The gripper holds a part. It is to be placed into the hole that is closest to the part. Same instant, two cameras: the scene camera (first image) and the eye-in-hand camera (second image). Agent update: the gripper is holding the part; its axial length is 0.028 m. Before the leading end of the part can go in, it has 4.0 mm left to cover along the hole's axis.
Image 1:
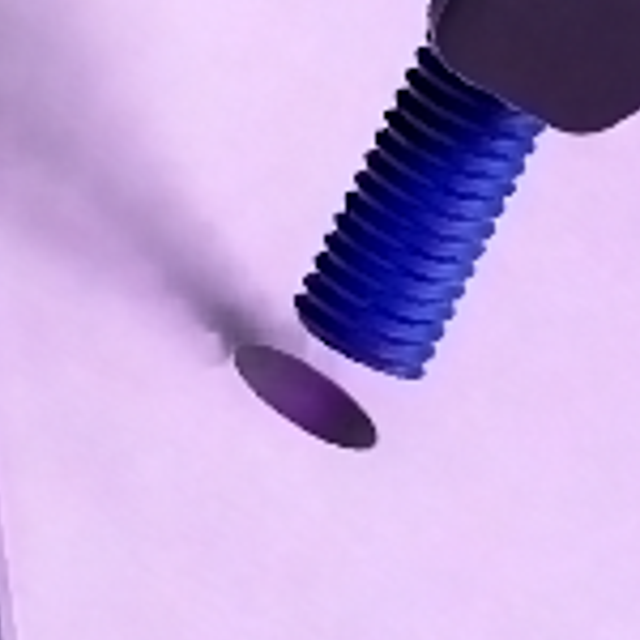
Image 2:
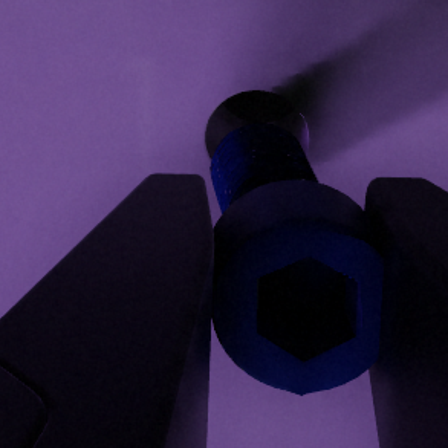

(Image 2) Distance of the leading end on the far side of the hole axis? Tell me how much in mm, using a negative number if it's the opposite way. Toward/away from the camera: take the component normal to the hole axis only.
1

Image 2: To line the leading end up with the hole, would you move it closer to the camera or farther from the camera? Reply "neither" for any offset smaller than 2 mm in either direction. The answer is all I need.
neither

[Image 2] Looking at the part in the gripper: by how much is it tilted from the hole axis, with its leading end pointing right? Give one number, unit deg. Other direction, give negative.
-5

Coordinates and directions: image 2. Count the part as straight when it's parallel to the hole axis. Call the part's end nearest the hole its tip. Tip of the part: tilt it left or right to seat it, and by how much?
Right by 5°

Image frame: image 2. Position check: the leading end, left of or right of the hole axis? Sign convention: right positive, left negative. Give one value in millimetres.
0

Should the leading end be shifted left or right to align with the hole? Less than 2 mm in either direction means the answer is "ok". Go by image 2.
ok

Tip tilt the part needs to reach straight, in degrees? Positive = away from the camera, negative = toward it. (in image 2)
-5°
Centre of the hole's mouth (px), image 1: (306, 395)
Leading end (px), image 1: (356, 341)
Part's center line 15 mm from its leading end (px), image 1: (477, 104)
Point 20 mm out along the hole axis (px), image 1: (501, 107)
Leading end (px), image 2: (258, 166)
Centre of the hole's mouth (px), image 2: (256, 139)
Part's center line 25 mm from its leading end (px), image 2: (285, 288)
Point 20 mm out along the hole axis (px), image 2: (250, 246)
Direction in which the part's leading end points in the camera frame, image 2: [-0.01, -0.21, 0.98]
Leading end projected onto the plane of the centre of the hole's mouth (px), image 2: (259, 146)
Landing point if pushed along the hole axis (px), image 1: (317, 399)
